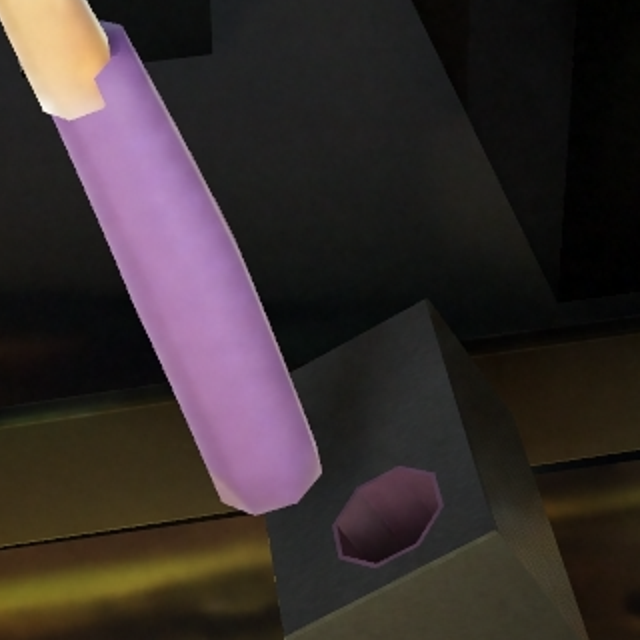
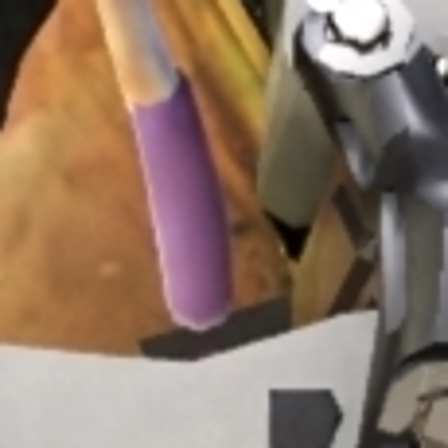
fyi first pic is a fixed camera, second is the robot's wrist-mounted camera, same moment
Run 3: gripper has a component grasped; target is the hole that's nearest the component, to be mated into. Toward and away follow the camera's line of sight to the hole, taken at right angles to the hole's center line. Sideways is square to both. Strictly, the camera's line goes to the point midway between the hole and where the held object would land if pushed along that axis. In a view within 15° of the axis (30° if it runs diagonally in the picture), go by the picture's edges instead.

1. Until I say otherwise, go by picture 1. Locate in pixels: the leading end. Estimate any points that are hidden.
[269, 473]
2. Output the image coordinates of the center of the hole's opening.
[387, 515]
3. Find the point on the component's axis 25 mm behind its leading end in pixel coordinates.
[206, 316]
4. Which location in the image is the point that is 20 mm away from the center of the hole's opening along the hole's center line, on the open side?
[298, 405]
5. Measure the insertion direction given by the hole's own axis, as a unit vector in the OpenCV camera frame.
[0.55, 0.70, 0.46]
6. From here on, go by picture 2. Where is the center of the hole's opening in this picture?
[210, 375]
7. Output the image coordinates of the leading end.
[200, 302]
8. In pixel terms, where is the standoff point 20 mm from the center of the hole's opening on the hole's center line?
[202, 303]
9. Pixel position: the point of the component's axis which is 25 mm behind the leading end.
[192, 231]
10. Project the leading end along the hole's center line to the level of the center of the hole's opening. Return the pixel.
[205, 345]
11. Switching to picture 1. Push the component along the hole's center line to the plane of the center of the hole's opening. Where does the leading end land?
[322, 536]
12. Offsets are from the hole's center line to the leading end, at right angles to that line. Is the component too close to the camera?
No.
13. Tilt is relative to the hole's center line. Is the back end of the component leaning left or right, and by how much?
Right, 13.0°
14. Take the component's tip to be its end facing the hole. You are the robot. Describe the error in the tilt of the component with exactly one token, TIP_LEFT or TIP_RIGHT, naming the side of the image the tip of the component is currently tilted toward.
TIP_LEFT
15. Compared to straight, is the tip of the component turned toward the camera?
No
